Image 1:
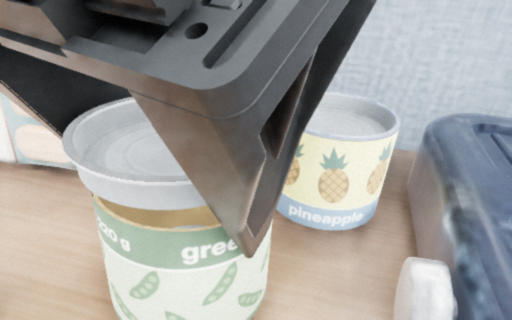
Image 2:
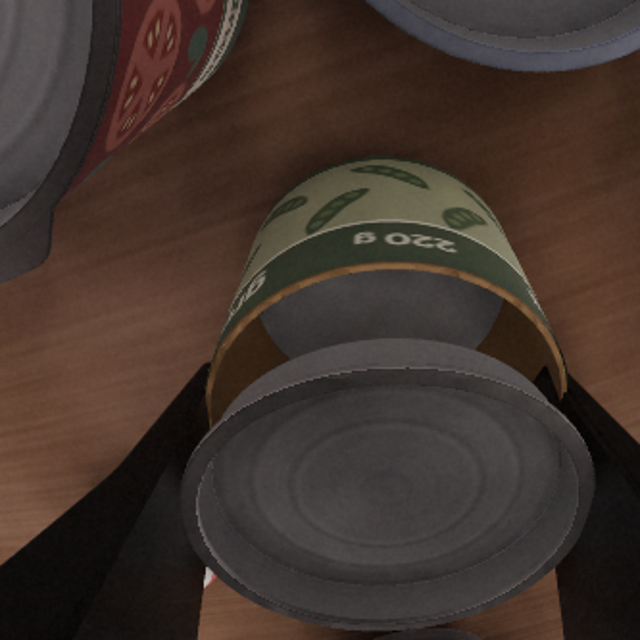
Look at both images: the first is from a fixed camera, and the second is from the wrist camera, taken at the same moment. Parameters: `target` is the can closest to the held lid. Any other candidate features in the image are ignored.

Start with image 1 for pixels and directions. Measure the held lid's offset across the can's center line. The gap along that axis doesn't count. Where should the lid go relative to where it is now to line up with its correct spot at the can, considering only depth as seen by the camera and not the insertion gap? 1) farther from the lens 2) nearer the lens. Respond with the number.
1
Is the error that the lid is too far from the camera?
No
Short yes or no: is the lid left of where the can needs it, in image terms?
Yes
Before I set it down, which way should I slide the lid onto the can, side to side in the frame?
Right
